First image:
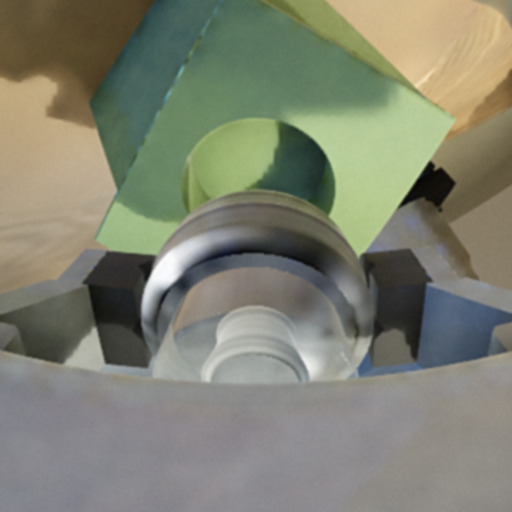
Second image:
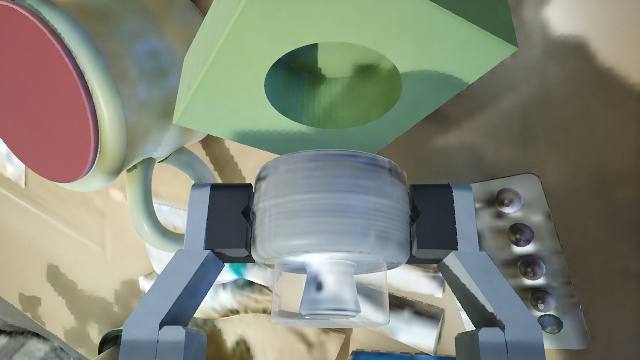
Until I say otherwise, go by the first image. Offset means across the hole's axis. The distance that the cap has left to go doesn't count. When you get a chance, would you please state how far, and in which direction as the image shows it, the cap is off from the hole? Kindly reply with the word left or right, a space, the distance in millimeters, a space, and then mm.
right 0.9 mm
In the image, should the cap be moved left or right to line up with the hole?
Left
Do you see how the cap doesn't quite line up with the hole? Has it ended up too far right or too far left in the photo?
It's ended up too far right.
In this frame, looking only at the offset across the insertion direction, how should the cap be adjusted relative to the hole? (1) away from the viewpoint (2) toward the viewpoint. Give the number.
2
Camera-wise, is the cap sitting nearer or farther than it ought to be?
farther
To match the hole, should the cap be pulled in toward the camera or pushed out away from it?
Pulled in
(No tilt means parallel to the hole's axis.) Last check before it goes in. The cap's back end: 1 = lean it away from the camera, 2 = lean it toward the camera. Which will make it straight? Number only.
1
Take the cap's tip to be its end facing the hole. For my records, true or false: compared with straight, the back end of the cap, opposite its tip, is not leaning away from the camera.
True
